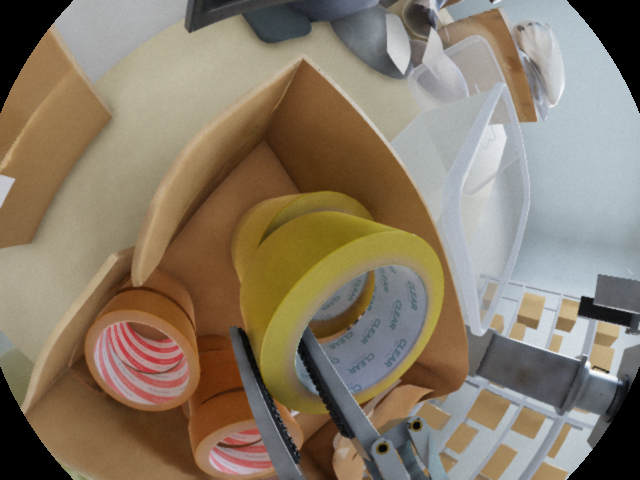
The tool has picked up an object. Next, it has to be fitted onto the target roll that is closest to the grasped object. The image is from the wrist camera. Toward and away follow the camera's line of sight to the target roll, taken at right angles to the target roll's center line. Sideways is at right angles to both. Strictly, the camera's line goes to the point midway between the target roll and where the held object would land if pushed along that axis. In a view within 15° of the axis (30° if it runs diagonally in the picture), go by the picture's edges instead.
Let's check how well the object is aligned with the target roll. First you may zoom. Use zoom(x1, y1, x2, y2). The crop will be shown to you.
zoom(120, 130, 470, 480)
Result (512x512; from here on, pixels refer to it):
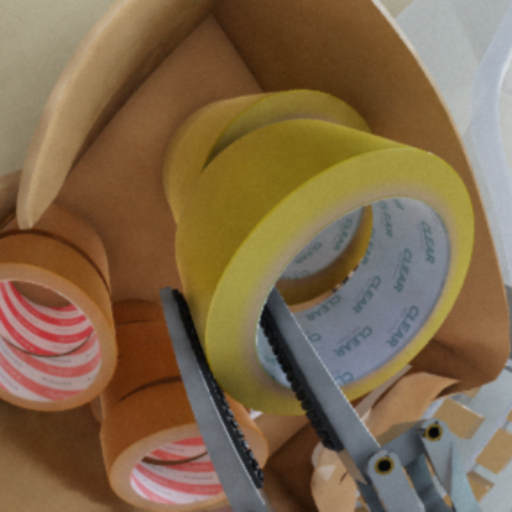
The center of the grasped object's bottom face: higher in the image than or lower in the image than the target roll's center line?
Lower
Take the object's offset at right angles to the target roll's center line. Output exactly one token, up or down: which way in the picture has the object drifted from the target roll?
down
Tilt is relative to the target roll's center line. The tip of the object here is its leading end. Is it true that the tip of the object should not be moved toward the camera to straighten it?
No
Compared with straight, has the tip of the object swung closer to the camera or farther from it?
farther
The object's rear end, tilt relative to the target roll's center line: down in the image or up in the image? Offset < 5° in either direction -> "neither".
Down
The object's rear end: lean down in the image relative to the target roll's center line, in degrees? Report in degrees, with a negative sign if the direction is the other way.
+9
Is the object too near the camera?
Yes
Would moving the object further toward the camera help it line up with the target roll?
No
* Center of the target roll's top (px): (306, 204)
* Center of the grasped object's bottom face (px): (295, 238)
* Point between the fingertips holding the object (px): (214, 291)
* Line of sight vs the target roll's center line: 36°
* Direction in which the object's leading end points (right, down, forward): [-0.42, -0.24, 0.87]
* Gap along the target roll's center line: 11 mm
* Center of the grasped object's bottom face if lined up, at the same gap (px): (317, 209)
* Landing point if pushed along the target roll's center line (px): (285, 232)
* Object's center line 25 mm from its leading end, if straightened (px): (326, 255)
